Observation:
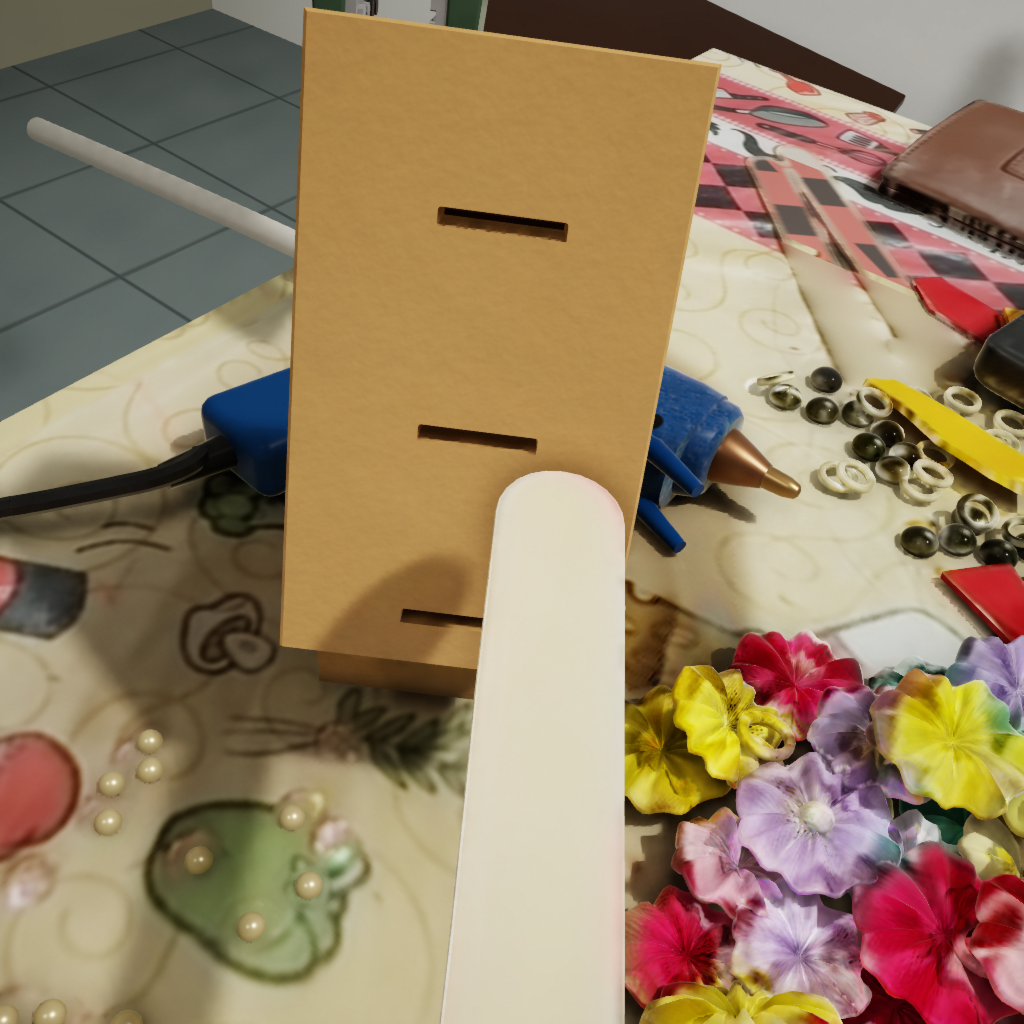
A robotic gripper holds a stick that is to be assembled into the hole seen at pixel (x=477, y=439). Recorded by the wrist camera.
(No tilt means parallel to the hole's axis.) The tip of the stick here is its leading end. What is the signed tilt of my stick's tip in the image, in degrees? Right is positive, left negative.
2°
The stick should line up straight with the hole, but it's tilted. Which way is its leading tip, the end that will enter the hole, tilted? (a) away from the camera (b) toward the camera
b
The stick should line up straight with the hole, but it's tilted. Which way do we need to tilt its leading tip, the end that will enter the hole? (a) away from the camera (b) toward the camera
a
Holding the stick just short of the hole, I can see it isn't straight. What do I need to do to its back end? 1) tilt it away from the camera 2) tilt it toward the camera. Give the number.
2
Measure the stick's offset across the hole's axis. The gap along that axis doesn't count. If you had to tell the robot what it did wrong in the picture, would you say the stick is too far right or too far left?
I'd say it's too far right.
